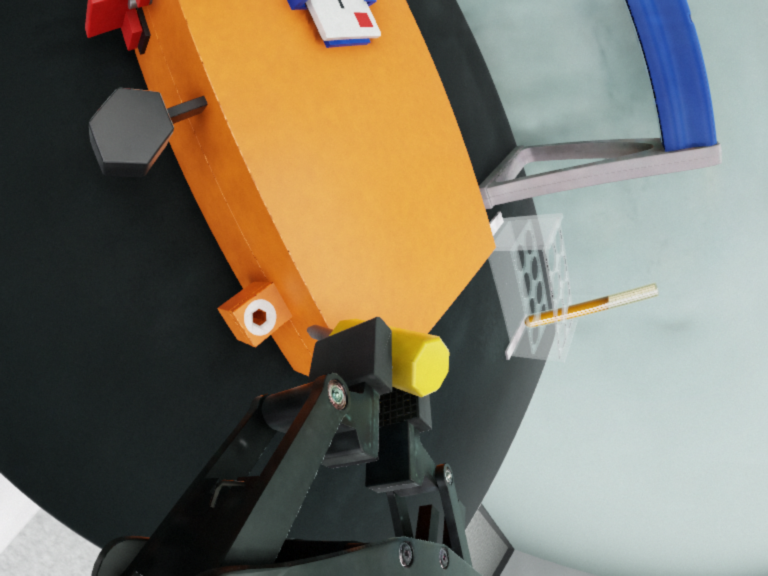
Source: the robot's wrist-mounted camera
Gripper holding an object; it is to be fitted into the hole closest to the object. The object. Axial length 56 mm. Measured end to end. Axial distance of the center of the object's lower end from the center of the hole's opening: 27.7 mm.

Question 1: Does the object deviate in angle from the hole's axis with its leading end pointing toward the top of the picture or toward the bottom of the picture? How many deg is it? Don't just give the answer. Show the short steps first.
Leading end at [309, 329]
50 mm back along its center line: [414, 362]
If it were straight, that would be at [421, 352]
The difference has a component of 11.2 px toward the bottom of the picture
At about 4.01 px/mm, that's 11.2 / 4.01 = 2.8 mm
Its back end leans asin(2.8 / 50) = 3° that way, so its leading end points toward the top of the picture
Answer: Up, 3 degrees
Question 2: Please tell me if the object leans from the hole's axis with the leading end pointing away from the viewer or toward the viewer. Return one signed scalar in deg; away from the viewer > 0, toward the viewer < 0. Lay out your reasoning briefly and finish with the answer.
If it were straight, the object would be seen about 34° from end-on
It's seen about 32° from end-on
Its back end leans 34 - 32 = 2° toward the viewer, so its leading end points away from the viewer
Answer: 2
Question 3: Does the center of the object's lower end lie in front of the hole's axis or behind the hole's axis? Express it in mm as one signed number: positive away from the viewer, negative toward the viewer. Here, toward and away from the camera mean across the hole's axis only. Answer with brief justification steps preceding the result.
Leading end at [309, 329], hole at [260, 317]
Gap along the axis ≈ 27.7 mm
Pushed straight in, it lands at [273, 321]
Its miss has a component of 14.0 px away from the viewer
Scale that way ≈ 2.11 px/mm
Offset = 14.0 / 2.11 = 6.6 mm
Answer: 6.6
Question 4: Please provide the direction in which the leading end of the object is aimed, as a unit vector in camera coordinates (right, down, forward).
[-0.68, -0.07, 0.73]
